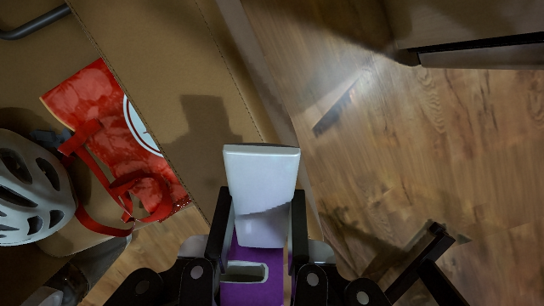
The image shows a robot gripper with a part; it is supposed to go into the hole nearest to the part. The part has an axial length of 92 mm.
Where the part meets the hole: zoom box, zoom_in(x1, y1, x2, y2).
zoom_in(170, 116, 360, 306)
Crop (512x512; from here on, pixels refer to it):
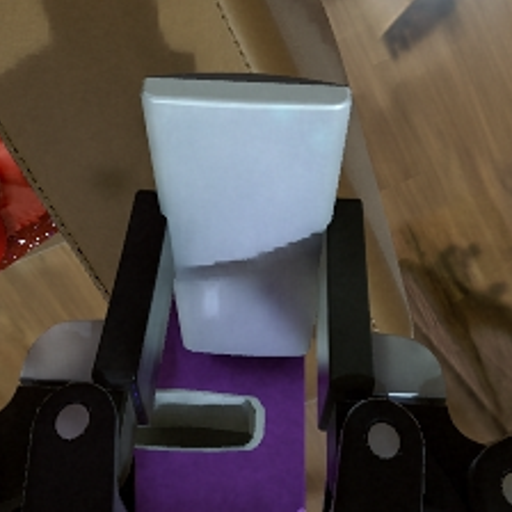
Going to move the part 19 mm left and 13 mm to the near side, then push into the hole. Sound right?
Yes. It's already straight, so go ahead.
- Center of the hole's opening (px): [178, 419]
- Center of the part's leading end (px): [246, 342]
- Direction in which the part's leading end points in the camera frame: [-0.03, 0.70, 0.71]
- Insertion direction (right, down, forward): [-0.02, 0.70, 0.71]
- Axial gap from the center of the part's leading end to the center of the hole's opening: 5 mm
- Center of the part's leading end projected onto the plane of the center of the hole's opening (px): [247, 351]
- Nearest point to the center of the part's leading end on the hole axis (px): [176, 411]
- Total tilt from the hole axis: 1°
